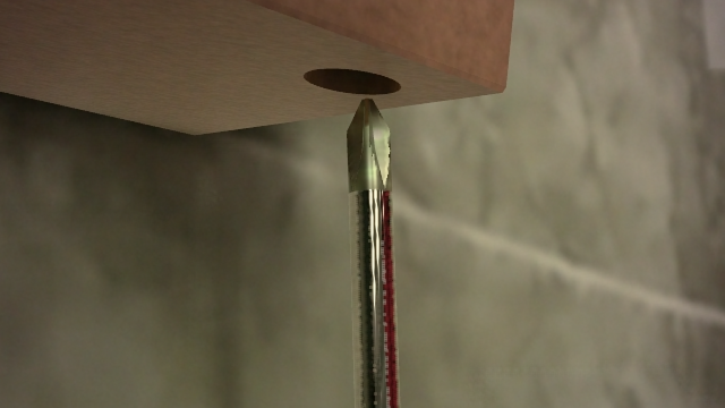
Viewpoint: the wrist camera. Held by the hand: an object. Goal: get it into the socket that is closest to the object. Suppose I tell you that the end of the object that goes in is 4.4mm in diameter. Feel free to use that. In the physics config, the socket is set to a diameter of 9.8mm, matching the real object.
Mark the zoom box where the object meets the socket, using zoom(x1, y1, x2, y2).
zoom(160, 0, 560, 400)
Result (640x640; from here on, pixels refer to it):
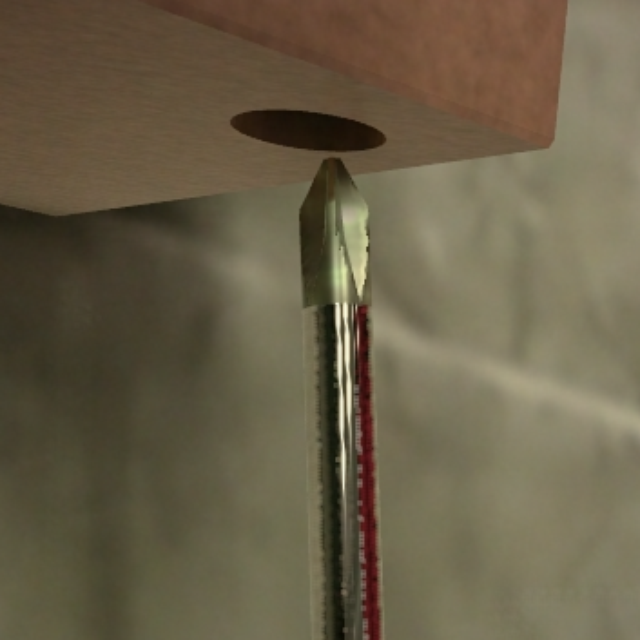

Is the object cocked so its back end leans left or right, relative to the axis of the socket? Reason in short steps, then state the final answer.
Leading end at (332, 159)
20 mm back along its center line: (342, 474)
If it were straight, that would be at (296, 472)
The difference has a component of 45.2 px right
At about 16.16 px/mm, that's 45.2 / 16.16 = 2.8 mm
Its back end leans asin(2.8 / 20) = 8° that way, so its leading end points left
Final answer: Right

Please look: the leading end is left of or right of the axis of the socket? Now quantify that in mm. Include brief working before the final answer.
Leading end at (332, 159), socket at (308, 131)
Gap along the axis ≈ 1.1 mm
Pushed straight in, it lands at (334, 142)
Its miss has a component of 26.8 px right
Scale that way ≈ 15.84 px/mm
Offset = 26.8 / 15.84 = 1.7 mm
Final answer: 1.7 mm right

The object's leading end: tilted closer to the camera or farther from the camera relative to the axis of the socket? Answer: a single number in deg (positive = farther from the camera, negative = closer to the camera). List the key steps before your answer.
If it were straight, the object would be seen about 77° from end-on
It's seen about 74° from end-on
Its back end leans 77 - 74 = 3° closer to the camera, so its leading end points farther from the camera
Final answer: +3

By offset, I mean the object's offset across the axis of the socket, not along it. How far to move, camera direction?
1.9 mm toward the camera.

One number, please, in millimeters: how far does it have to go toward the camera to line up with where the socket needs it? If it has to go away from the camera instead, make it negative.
+1.9 mm

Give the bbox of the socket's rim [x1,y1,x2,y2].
[230, 109, 386, 151]

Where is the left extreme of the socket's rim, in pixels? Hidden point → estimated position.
(229, 122)

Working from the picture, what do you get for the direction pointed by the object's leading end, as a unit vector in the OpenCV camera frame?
[-0.03, -0.99, 0.16]

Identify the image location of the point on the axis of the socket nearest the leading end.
(306, 149)
